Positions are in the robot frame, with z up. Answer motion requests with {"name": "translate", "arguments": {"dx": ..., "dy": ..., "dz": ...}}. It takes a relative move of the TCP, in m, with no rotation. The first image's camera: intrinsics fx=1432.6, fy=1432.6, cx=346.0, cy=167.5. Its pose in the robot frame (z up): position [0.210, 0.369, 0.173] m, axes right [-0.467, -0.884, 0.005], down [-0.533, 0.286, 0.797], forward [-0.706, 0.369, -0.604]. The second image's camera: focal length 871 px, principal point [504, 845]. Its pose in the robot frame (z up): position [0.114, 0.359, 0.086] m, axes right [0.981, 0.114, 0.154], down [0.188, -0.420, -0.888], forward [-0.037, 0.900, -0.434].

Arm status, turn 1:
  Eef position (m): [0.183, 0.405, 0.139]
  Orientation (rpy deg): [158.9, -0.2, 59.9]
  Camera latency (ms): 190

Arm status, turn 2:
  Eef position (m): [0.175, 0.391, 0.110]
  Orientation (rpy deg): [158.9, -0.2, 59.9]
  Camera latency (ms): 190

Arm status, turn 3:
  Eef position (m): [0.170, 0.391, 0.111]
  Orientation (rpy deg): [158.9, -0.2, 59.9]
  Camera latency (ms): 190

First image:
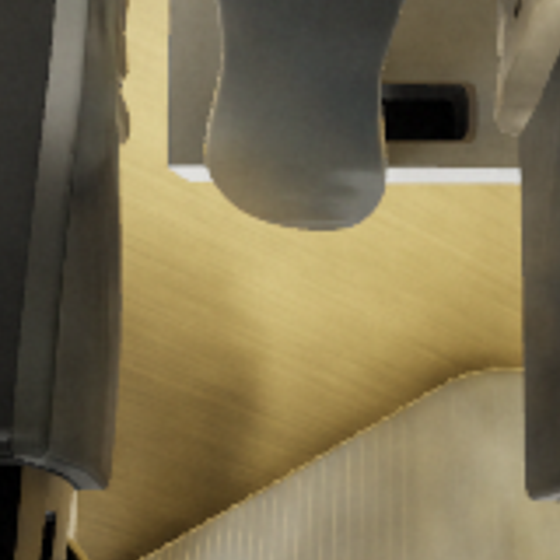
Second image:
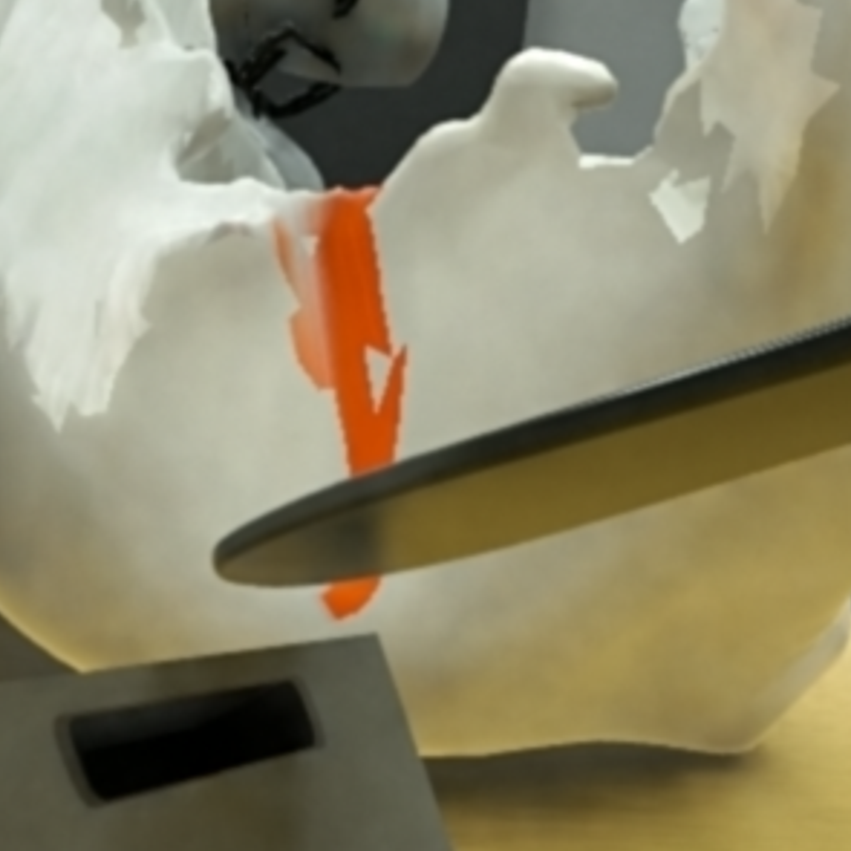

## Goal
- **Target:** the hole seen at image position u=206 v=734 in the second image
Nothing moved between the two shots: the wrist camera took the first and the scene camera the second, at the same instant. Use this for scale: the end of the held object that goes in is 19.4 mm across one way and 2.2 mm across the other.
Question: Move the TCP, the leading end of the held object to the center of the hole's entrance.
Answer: {"name": "translate", "arguments": {"dx": 0.002, "dy": -0.012, "dz": -0.012}}
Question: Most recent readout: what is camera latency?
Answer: 190 ms
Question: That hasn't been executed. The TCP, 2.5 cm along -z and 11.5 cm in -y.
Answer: {"name": "translate", "arguments": {"dx": 0.000, "dy": -0.115, "dz": -0.025}}
